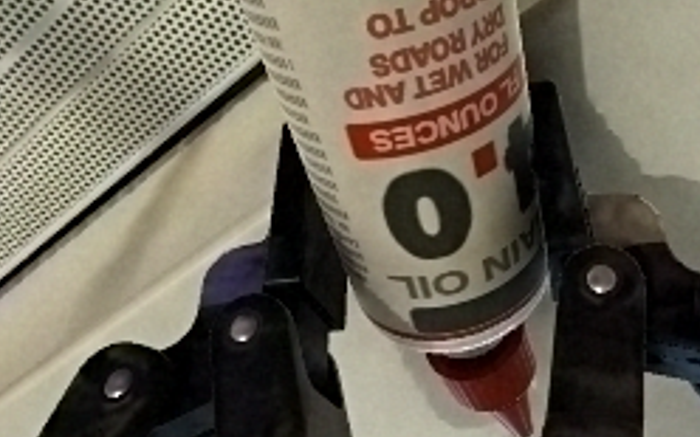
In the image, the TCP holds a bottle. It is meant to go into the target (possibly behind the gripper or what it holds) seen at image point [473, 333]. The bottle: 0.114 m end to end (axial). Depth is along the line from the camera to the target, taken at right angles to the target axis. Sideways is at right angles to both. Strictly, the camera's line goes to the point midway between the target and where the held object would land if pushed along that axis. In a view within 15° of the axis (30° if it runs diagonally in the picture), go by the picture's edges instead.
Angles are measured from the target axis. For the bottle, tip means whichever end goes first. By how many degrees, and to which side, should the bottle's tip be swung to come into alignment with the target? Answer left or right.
9 degrees, right
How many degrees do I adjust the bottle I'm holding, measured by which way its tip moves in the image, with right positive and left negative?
9°
